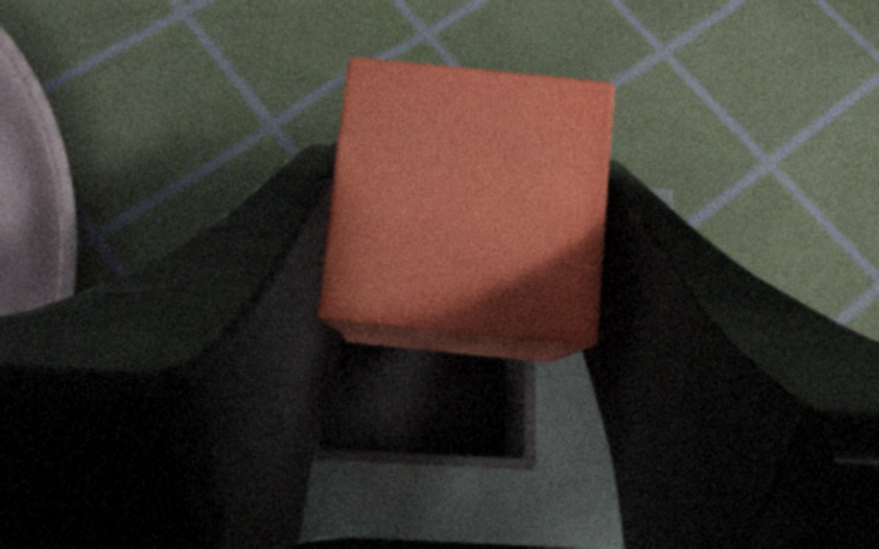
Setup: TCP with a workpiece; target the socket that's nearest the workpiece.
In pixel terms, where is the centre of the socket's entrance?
(422, 349)

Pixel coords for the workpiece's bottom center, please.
(460, 251)

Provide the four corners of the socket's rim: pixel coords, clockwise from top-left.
(327, 246), (525, 259), (524, 458), (308, 448)

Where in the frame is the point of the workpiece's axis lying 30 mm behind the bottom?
(467, 205)

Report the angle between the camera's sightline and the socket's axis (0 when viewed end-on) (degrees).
14 deg

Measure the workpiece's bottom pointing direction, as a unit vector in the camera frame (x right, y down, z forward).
[-0.01, 0.17, 0.99]

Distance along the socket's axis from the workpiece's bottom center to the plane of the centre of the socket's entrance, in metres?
Unclear when looking along the axis: about 0.0000 to 0.0110 m. A look from the side would help.

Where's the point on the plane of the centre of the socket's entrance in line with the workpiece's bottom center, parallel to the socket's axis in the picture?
(455, 266)

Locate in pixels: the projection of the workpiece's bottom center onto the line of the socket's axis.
(425, 338)

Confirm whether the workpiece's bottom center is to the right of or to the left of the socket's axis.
right

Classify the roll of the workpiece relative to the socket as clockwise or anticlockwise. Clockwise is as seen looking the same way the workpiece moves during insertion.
clockwise

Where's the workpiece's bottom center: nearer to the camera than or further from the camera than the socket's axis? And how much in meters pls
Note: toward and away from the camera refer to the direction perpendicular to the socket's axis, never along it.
further, 0.0165 m

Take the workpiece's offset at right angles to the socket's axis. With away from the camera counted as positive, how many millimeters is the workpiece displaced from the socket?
16.5 mm

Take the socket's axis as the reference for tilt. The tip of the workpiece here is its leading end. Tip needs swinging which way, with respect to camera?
Toward the camera.

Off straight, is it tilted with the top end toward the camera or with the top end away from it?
Top toward

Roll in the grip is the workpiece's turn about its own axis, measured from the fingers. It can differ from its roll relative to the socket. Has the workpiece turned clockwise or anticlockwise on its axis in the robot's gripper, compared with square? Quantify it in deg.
clockwise, 2 deg

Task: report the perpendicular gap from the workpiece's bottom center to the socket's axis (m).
0.0165 m
